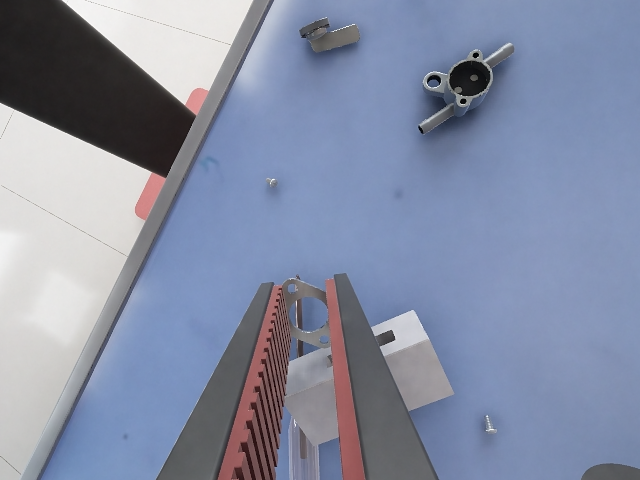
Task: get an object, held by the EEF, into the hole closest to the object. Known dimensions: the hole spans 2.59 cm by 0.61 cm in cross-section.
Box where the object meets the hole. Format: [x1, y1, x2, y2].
[240, 230, 420, 410]
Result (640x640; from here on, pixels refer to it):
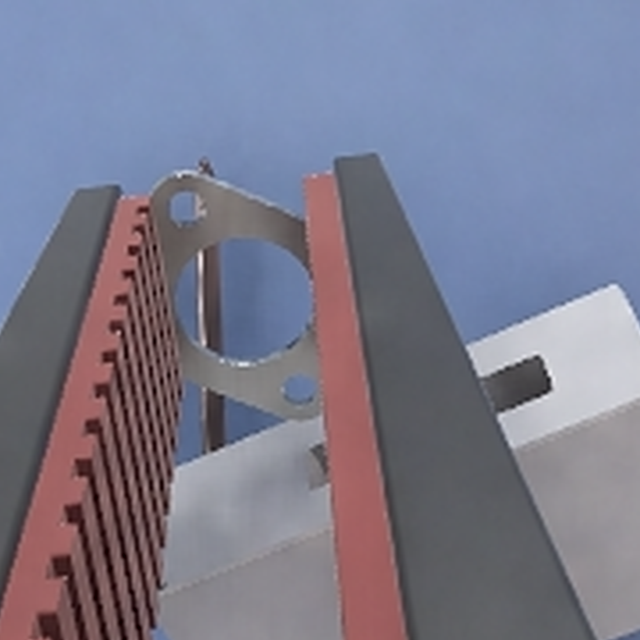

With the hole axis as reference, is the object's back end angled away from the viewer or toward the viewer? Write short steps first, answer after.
Leading end at [316, 415]
30 mm back along its center line: [168, 177]
If it were straight, that would be at [177, 180]
The difference has a component of 6.9 px away from the viewer
At about 3.88 px/mm, that's 6.9 / 3.88 = 1.8 mm
Its back end leans asin(1.8 / 30) = 3° that way, so its leading end points toward the viewer
=> Away

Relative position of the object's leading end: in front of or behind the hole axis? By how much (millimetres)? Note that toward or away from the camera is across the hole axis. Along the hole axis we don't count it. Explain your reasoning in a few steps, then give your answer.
Leading end at [316, 415], hole at [426, 421]
Gap along the axis ≈ 2.9 mm
Pushed straight in, it lands at [329, 435]
Its miss has a component of 39.3 px away from the viewer
Scale that way ≈ 6.27 px/mm
Offset = 39.3 / 6.27 = 6.3 mm
=> Behind, 6.3 mm

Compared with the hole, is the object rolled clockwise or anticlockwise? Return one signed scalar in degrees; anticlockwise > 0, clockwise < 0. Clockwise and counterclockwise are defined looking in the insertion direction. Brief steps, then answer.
Across its leading end, its midline runs from [291, 427] to [342, 402]
Matched to the hole, that would run from [291, 426] to [342, 403]
So it's rolled about 2° anticlockwise
=> +2

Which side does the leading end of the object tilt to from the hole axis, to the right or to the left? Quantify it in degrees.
Right, 1°

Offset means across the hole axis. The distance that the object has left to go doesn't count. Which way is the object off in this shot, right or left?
It's off to the left.
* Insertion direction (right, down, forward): [0.45, 0.84, 0.31]
